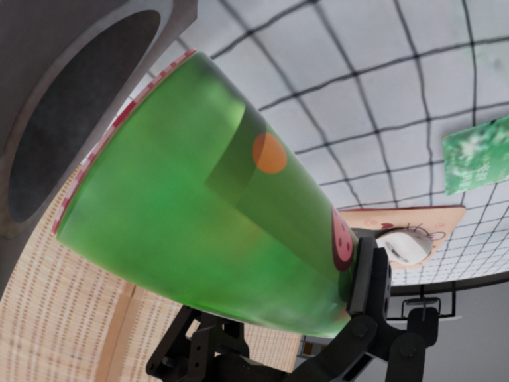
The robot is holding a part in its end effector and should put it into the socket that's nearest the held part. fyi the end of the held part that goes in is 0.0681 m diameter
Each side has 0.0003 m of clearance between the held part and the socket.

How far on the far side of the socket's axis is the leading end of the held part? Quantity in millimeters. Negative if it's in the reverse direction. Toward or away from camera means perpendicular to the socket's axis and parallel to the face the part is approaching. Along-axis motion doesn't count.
0.8

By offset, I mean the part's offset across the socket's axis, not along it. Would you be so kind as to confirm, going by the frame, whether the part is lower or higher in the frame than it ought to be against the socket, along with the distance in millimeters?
Higher, 0.9 mm

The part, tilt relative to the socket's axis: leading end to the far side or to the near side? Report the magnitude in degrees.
0 deg
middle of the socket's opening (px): [83, 115]
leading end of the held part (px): [115, 135]
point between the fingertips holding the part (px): [306, 251]
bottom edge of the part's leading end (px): [58, 225]
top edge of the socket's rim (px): [158, 29]
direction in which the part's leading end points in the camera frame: [-0.62, -0.56, -0.55]
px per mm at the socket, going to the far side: 0.7
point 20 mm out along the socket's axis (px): [135, 153]
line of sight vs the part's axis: 87 deg
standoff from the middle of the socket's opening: 11.8 mm
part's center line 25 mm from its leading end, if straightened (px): [179, 180]
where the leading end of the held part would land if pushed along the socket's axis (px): [85, 112]
